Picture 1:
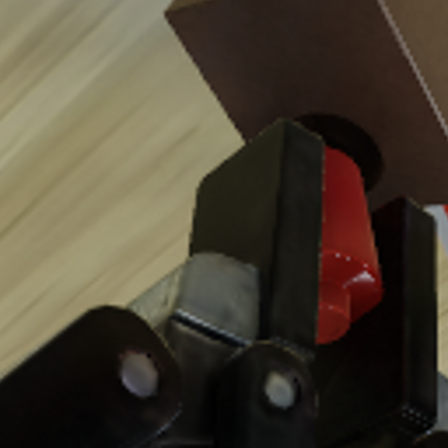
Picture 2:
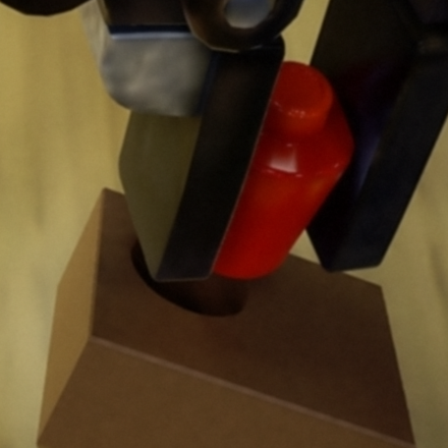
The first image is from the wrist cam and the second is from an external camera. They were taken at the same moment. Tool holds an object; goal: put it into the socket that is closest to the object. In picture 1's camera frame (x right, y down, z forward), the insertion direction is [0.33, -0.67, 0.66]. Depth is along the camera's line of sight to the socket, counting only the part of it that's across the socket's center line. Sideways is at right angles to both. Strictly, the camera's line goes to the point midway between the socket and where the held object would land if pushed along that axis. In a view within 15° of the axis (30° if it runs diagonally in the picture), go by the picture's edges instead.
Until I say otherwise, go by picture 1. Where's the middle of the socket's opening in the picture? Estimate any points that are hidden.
(331, 155)
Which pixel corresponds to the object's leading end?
(311, 181)
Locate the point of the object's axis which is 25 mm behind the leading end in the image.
(317, 306)
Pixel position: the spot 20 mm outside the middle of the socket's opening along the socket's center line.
(288, 242)
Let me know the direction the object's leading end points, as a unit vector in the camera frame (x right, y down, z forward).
[-0.04, -0.70, 0.71]
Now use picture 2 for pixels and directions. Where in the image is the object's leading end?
(233, 232)
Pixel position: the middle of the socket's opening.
(189, 272)
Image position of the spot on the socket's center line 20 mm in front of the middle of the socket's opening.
(252, 157)
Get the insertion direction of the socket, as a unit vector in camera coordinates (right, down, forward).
[-0.34, 0.73, 0.59]
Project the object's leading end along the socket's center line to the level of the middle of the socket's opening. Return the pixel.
(205, 283)
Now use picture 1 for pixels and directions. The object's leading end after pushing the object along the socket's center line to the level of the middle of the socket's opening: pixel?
(330, 143)
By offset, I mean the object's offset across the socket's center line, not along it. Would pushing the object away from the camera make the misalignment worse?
No
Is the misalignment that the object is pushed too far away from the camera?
No
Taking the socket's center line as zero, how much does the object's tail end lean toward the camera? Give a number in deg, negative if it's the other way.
+8
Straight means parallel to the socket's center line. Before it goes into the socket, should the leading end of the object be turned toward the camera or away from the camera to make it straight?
toward
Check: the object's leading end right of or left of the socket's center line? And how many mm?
left, 1.0 mm
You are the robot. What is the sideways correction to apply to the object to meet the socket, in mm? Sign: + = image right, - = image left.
+1.0 mm
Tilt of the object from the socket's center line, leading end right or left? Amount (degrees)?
left, 20°
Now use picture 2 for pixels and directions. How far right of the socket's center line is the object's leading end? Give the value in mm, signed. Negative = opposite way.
+2.6
